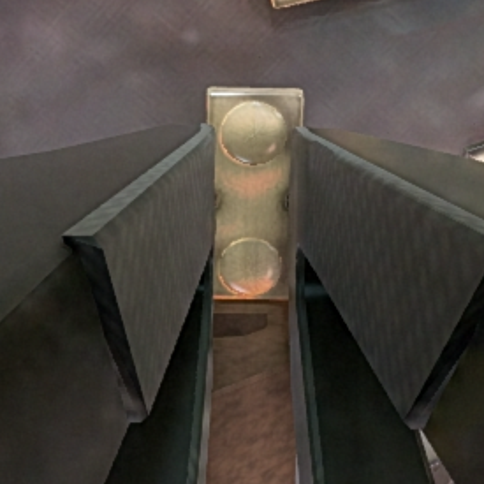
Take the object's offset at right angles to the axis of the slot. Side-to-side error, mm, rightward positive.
3.8 mm
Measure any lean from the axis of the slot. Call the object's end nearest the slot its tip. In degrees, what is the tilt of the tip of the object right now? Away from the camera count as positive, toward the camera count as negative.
-4°
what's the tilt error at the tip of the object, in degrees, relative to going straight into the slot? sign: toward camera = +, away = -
+4°
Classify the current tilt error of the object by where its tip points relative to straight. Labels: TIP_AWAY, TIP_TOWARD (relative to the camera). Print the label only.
TIP_TOWARD
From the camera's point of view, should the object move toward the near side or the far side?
Toward the near side.
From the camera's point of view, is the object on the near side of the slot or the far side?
The far side.
